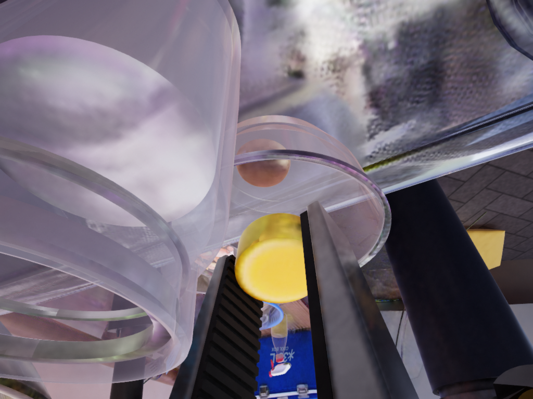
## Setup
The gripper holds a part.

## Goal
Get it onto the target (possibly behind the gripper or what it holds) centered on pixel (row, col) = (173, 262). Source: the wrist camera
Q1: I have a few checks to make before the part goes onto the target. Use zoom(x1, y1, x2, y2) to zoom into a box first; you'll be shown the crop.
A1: zoom(190, 90, 400, 300)
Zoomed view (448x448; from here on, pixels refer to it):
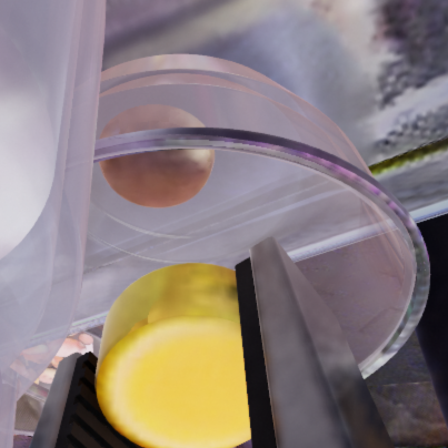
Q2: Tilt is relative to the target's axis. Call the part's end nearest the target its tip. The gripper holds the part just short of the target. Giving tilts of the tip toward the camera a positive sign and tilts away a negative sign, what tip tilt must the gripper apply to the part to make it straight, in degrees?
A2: +15°
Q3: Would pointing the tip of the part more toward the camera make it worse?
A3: No
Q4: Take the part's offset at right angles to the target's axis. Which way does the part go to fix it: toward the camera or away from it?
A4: Toward the camera, 8.5 mm.
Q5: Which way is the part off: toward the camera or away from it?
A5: Away from the camera, 8.5 mm.
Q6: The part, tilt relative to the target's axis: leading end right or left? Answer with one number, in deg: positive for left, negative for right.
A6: 1
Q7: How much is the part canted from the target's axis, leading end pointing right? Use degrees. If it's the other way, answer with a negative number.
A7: -1
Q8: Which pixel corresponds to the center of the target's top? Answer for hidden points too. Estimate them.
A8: (155, 179)
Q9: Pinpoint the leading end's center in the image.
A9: (190, 334)
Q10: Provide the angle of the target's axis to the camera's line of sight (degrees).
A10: 42
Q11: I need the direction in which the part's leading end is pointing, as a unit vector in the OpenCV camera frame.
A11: [-0.01, -0.53, 0.85]
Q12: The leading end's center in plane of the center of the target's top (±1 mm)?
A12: no
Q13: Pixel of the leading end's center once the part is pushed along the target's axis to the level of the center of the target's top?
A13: (185, 208)
